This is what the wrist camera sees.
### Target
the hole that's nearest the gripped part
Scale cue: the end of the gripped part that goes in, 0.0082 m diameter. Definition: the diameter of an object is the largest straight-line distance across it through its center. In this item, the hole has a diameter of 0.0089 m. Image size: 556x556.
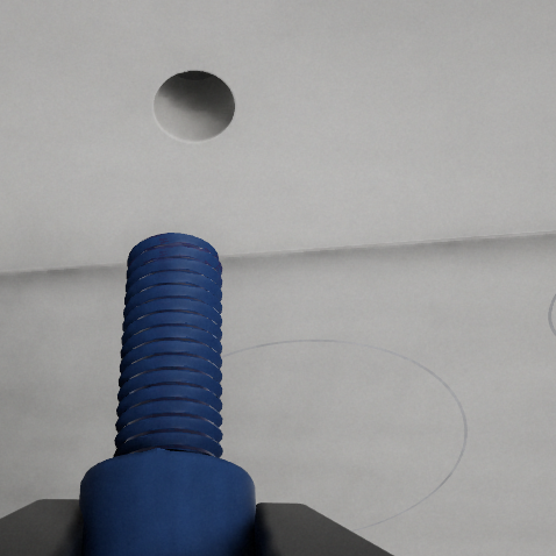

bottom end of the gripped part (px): [174, 260]
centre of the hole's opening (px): [194, 108]
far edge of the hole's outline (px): [193, 142]
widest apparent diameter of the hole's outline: 80 px
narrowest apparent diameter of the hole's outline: 69 px
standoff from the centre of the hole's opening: 29.4 mm
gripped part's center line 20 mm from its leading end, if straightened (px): [169, 448]
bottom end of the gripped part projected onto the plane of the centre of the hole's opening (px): [180, 85]
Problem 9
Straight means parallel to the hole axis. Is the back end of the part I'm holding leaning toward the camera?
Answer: No.
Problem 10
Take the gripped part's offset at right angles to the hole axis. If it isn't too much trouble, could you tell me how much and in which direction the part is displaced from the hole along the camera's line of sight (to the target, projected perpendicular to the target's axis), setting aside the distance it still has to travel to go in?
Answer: 2.8 mm toward the camera
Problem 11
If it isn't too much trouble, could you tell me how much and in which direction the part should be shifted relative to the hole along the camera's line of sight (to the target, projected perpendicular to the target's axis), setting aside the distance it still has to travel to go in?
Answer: 2.8 mm away from the camera
